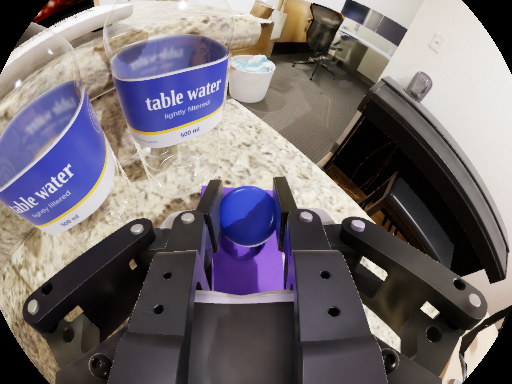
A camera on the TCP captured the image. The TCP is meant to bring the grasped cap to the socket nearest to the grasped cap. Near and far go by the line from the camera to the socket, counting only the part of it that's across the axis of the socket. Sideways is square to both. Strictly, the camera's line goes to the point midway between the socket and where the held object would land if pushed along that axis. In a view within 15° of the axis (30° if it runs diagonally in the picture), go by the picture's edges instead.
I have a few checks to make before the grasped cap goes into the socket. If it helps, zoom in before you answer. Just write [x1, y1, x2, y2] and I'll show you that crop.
[200, 200, 300, 300]
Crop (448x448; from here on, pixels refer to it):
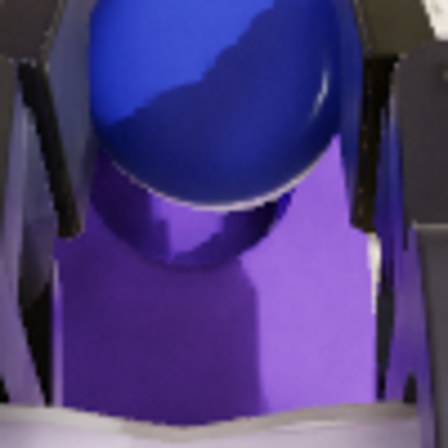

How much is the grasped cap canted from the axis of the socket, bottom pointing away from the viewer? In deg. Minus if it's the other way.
16

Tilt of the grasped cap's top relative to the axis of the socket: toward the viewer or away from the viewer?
Toward

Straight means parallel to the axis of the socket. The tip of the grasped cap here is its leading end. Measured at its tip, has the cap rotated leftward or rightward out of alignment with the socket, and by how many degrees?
Rightward, 6°

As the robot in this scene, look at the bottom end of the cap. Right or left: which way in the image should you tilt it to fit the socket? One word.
left

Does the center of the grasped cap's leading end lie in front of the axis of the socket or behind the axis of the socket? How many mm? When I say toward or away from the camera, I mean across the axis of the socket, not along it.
Behind, 3 mm

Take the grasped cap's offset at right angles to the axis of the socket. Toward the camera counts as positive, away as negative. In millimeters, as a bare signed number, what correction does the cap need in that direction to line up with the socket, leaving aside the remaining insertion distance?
3

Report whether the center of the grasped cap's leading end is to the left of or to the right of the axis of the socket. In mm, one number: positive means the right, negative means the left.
0

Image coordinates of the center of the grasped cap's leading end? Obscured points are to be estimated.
(220, 89)

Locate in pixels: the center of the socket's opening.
(190, 156)

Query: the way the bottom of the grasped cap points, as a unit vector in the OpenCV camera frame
[0.01, 0.30, 0.96]

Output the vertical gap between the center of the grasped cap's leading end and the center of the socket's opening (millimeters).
21 mm

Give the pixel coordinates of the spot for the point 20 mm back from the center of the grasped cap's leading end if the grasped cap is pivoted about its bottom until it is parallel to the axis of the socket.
(249, 21)

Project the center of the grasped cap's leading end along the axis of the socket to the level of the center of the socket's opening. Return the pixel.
(198, 140)
